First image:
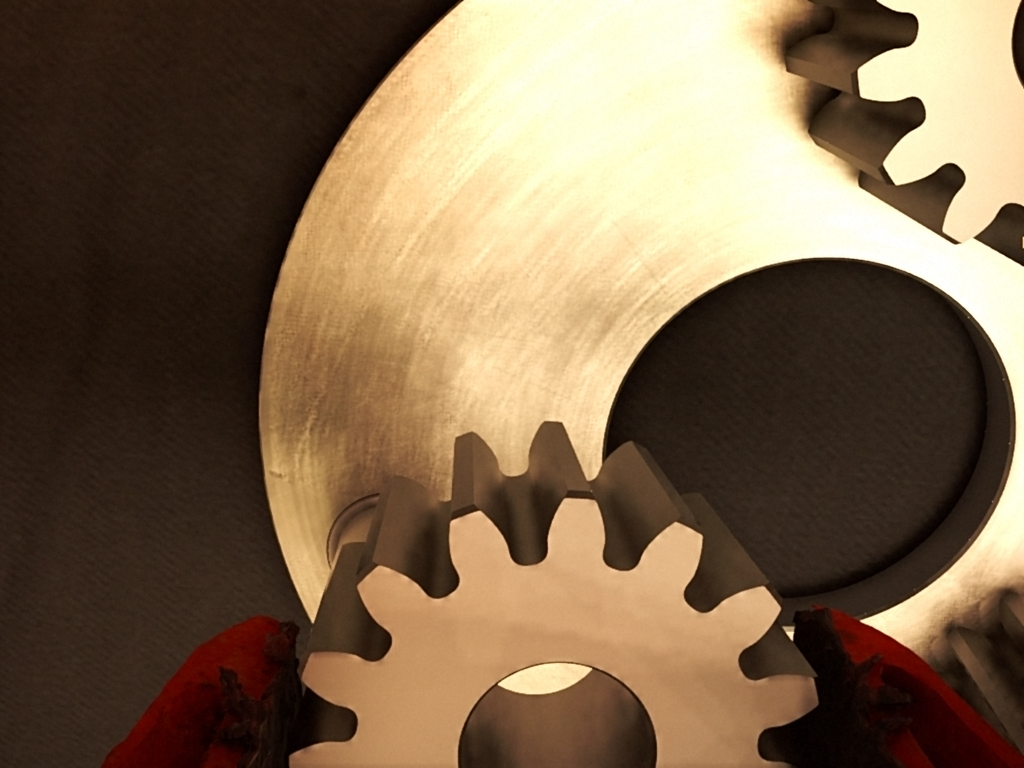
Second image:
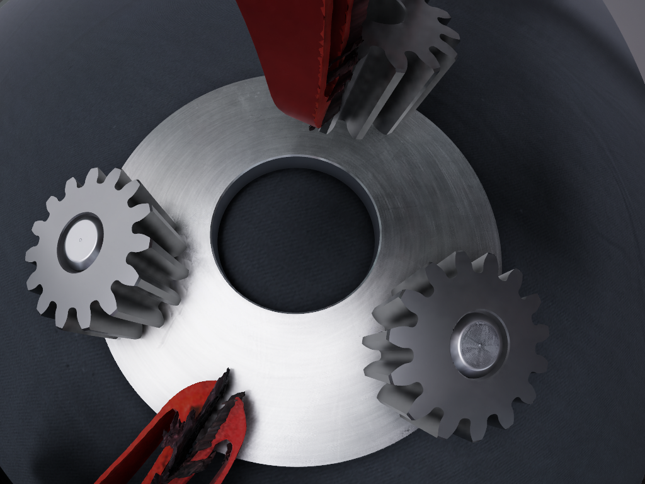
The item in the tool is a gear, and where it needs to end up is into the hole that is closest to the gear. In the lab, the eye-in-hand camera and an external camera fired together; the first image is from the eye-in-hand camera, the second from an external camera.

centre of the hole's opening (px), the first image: (807, 457)
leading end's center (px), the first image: (536, 623)
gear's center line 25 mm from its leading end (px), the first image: (557, 751)
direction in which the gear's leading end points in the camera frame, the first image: [-0.04, -0.18, 0.98]
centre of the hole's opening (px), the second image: (295, 225)
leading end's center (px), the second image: (343, 75)
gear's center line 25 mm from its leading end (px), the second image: (373, 4)
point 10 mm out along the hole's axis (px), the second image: (295, 210)
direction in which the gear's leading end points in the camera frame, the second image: [-0.21, 0.21, 0.96]
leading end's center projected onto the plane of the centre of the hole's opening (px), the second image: (333, 139)
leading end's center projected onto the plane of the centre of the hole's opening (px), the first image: (533, 494)
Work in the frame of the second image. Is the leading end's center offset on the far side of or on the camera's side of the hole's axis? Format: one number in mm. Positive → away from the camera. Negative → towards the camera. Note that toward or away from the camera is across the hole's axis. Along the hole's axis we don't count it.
33
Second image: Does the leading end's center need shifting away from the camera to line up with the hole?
no
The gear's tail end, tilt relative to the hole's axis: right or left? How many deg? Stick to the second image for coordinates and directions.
right, 8.6°
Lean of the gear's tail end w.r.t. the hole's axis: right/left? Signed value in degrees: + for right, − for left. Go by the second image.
8.6
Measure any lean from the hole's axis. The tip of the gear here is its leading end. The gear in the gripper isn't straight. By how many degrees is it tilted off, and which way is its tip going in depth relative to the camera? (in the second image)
7.0°, tip away from the camera
